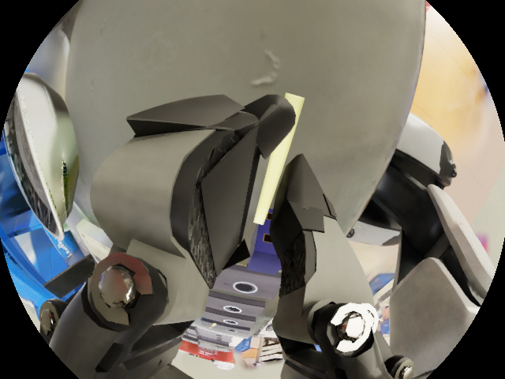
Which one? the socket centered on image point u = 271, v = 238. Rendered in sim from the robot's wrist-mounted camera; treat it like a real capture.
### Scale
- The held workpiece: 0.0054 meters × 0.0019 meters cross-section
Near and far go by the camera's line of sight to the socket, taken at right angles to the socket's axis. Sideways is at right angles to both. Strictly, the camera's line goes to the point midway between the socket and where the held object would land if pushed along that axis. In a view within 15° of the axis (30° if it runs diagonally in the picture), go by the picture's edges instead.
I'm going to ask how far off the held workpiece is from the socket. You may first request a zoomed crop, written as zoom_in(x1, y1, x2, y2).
zoom_in(220, 170, 320, 270)
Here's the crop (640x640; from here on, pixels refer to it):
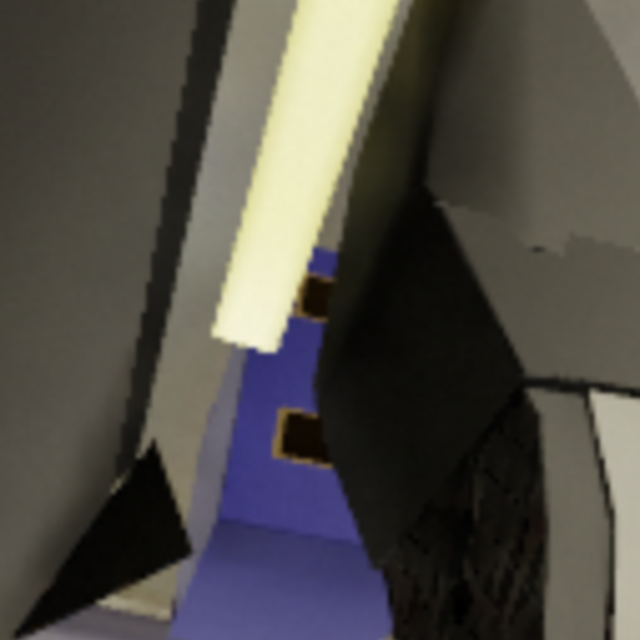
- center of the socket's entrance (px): (327, 441)
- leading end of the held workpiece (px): (246, 335)
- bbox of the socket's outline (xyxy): [279, 410, 374, 471]
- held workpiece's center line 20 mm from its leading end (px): (291, 189)
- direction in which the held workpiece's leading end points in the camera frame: [-0.13, 0.65, 0.75]
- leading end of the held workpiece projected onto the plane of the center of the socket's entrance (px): (241, 349)
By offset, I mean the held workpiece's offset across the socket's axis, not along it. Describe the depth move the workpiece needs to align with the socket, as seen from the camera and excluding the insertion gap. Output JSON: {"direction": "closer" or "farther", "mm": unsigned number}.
{"direction": "closer", "mm": 5}
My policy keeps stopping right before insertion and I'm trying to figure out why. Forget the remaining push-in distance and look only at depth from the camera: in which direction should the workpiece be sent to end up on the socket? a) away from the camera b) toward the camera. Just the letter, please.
b
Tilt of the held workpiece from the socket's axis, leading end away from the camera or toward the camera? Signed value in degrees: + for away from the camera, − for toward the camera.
-1
